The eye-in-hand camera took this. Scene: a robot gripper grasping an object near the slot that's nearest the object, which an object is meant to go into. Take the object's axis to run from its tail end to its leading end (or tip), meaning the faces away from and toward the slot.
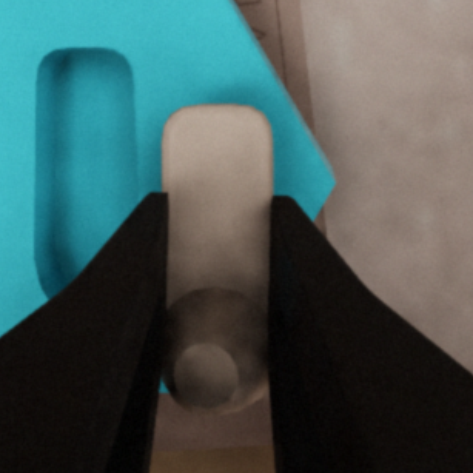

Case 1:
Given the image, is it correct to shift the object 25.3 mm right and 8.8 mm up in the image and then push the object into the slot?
Not yet. That move goes the wrong way. Tilt the object's tail end 3° down in the image, pivoting on its leading end. Shift the object 25.3 mm left and 8.8 mm up in the image. Then guide it straight in.
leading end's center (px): (221, 247)
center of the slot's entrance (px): (86, 181)
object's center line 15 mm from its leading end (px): (209, 268)
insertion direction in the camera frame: [0.12, -0.05, 0.99]
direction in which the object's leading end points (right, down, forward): [0.12, 0.00, 0.99]
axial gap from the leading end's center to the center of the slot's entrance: 9.3 mm
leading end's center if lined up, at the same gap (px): (69, 190)
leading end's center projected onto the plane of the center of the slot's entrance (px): (227, 234)
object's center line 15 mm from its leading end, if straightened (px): (208, 273)
